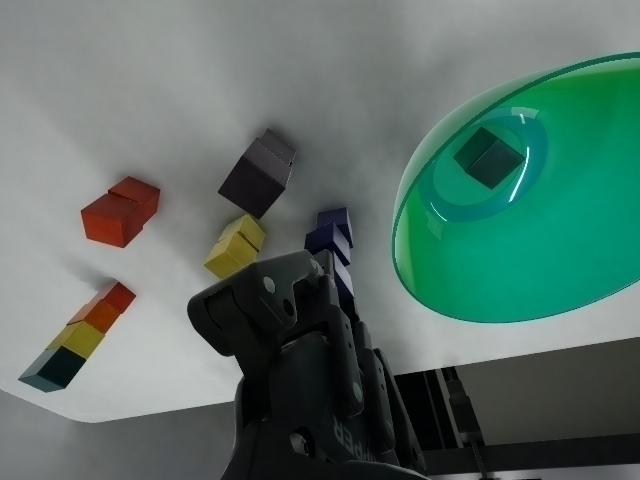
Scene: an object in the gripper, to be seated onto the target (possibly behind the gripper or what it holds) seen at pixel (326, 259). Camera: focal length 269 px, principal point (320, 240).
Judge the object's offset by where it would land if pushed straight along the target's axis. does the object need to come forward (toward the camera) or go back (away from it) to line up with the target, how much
forward, 5 mm
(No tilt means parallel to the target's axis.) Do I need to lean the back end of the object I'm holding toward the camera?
No.
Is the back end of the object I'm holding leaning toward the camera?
Yes.
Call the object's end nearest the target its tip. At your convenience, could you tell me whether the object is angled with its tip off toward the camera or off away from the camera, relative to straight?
Away
